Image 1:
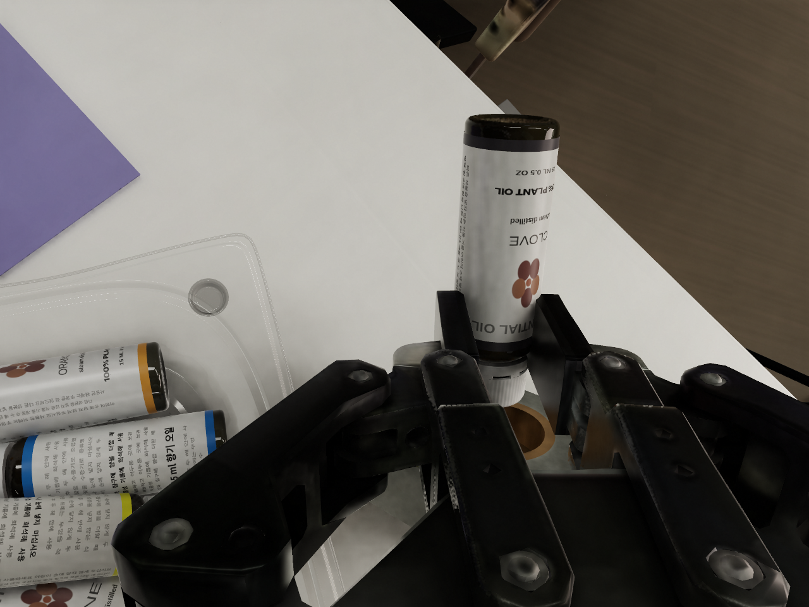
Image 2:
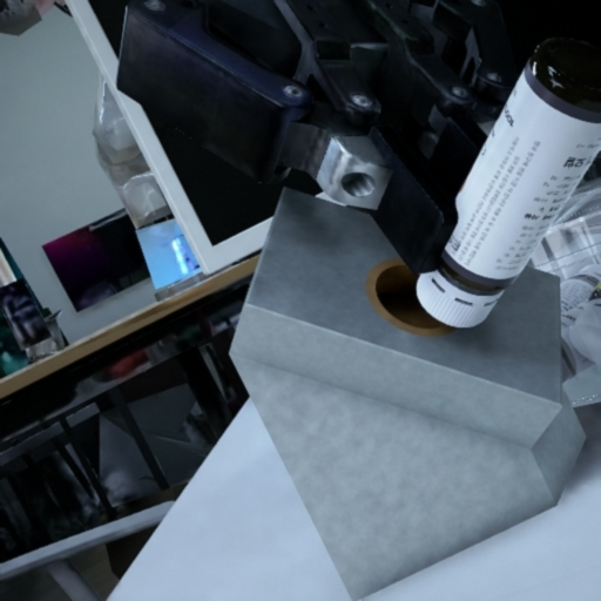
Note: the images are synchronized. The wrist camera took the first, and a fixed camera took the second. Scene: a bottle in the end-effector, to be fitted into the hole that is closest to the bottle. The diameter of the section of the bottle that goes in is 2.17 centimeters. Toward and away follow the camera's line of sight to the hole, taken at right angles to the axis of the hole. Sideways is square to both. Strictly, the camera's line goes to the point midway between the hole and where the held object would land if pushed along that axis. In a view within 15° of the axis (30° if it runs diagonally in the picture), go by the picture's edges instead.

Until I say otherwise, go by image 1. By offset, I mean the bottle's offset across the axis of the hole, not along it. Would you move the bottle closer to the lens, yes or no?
Yes
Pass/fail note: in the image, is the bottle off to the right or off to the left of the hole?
Off to the left
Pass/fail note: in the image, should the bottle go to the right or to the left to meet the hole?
To the right
